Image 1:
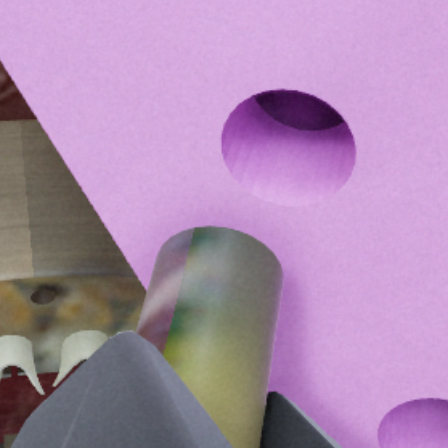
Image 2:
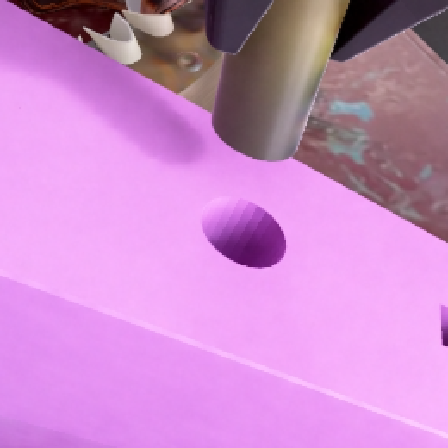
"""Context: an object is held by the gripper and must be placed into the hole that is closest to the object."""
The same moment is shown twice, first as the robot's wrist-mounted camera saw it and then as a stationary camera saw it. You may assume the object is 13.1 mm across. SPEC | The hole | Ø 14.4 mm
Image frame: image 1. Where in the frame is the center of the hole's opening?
(287, 149)

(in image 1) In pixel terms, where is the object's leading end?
(220, 270)

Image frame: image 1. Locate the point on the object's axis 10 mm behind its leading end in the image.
(203, 349)

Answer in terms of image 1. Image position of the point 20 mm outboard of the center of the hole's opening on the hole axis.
(254, 266)

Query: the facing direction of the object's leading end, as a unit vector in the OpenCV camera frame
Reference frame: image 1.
[0.14, -0.69, 0.71]

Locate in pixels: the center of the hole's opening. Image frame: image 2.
(245, 231)

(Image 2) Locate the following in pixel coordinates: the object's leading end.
(255, 133)

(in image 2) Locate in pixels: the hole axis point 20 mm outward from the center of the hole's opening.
(300, 136)

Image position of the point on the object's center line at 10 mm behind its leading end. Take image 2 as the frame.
(272, 70)

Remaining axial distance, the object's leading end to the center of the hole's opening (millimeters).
12.0 mm

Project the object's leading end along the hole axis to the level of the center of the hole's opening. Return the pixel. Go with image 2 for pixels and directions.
(228, 188)

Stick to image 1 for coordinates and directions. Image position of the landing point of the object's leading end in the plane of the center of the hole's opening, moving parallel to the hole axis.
(241, 203)

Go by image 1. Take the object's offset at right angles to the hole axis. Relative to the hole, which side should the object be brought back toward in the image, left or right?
Right

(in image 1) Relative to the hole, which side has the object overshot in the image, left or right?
Left

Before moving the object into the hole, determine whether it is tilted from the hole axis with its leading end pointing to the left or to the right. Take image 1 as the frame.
Left

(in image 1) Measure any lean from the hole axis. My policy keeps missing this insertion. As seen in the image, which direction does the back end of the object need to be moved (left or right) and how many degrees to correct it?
Left, 4 degrees

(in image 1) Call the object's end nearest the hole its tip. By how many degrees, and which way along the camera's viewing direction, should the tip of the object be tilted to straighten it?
8° away from the camera

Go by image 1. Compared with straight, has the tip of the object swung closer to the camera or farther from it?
closer

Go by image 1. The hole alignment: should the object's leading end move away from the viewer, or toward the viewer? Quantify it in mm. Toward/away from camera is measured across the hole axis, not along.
8.6 mm toward

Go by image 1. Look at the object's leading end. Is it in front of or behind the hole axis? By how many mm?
8.6 mm behind
